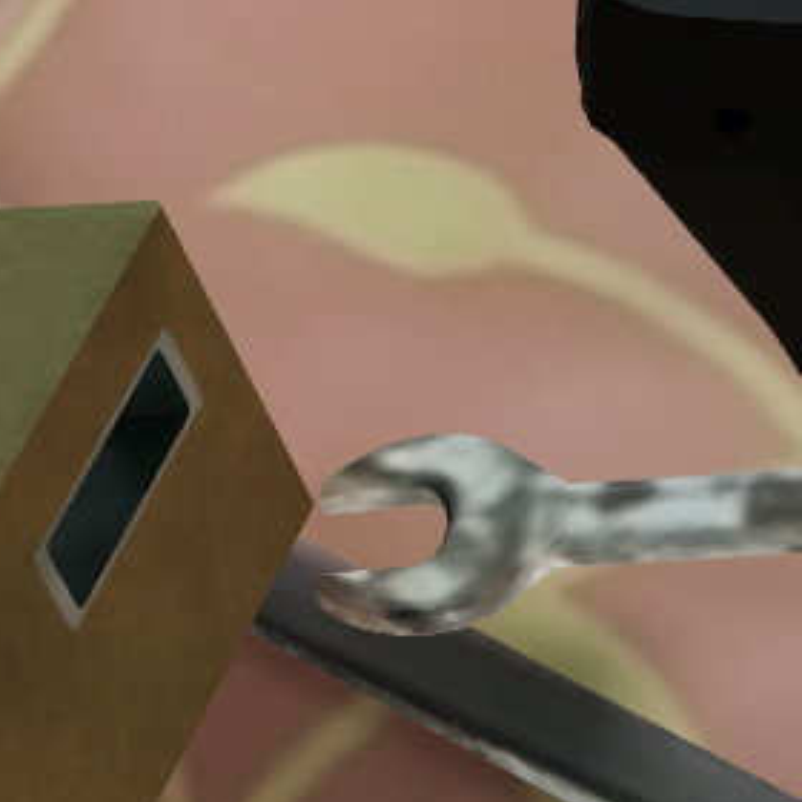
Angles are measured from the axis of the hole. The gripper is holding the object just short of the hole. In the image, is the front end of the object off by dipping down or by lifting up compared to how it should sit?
down
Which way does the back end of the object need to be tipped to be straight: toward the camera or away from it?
The back end needs to be tipped toward the camera.
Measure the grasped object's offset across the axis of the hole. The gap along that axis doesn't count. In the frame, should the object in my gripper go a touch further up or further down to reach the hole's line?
up
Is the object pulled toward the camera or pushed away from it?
pushed
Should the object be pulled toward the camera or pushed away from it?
pulled
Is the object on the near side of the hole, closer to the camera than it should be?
No
